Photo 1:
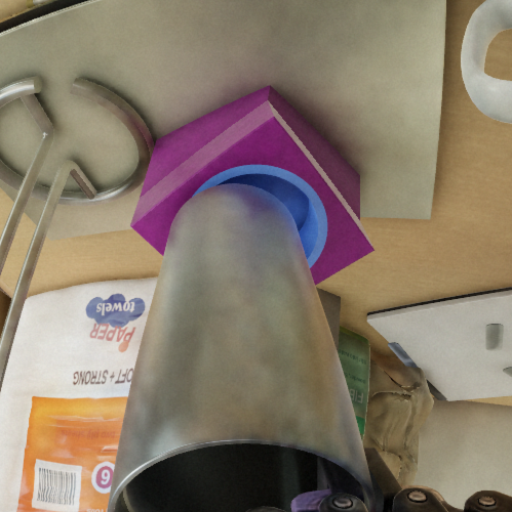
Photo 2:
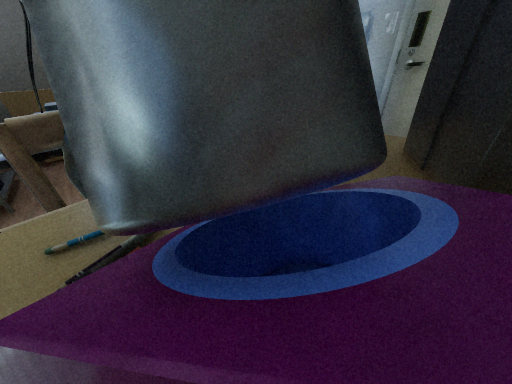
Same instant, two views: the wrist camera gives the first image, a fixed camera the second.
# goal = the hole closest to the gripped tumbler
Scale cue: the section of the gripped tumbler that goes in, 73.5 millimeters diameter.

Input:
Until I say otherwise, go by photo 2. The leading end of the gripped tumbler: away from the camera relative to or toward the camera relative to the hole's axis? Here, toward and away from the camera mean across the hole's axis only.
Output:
toward
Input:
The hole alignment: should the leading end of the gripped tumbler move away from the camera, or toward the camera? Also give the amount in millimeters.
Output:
away, 8.0 mm
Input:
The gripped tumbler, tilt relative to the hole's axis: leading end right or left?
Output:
right
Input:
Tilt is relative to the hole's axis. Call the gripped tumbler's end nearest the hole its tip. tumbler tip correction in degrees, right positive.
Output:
-2
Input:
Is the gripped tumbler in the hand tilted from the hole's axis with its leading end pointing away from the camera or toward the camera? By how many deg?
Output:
toward, 2°
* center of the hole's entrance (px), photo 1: (255, 231)
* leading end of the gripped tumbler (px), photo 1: (233, 241)
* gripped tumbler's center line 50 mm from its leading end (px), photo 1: (234, 284)
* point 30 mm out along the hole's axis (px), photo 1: (258, 255)
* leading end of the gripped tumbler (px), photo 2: (248, 193)
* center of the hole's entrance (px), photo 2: (283, 215)
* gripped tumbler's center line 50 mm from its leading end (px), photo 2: (206, 30)
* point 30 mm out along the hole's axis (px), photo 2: (266, 132)
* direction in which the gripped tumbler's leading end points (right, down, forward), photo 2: [0.25, 0.97, 0.07]
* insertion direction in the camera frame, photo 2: [0.22, 0.97, 0.10]
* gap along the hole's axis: 11.4 mm
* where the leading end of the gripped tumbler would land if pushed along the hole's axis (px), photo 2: (256, 228)
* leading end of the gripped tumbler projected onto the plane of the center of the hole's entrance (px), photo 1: (233, 233)
